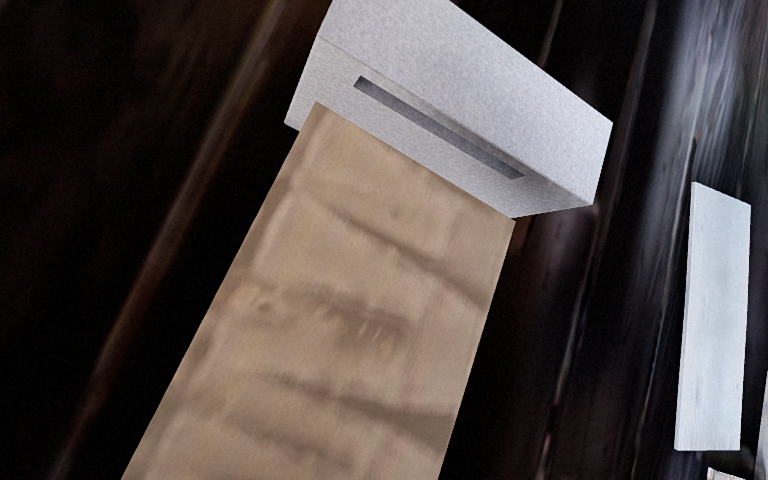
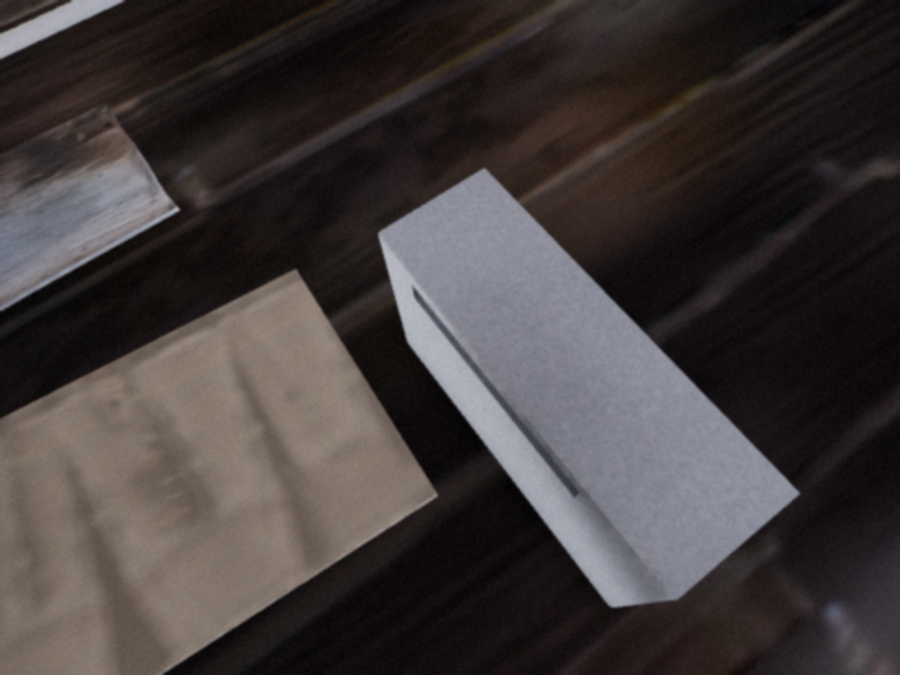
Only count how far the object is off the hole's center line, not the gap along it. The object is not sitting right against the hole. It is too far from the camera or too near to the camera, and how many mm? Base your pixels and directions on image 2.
Too near to the camera, by 17.5 mm.
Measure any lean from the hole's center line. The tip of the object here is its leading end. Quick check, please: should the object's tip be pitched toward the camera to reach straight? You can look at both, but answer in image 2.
Yes
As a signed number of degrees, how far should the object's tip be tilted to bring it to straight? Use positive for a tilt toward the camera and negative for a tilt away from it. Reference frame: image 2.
+2°
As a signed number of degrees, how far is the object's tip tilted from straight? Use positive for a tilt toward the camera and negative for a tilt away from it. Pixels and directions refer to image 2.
-2°
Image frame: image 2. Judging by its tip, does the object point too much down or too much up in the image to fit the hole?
down
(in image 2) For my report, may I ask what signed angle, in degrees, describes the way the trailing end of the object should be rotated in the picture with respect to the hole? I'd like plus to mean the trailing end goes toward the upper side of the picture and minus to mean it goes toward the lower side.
-4°
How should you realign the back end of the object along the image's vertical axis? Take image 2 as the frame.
Tilt it down
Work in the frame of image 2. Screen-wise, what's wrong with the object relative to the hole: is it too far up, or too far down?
It's too far up on the screen.
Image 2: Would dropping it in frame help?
Yes
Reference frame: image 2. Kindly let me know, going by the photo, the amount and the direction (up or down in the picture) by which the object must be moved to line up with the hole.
Down, 19.4 mm
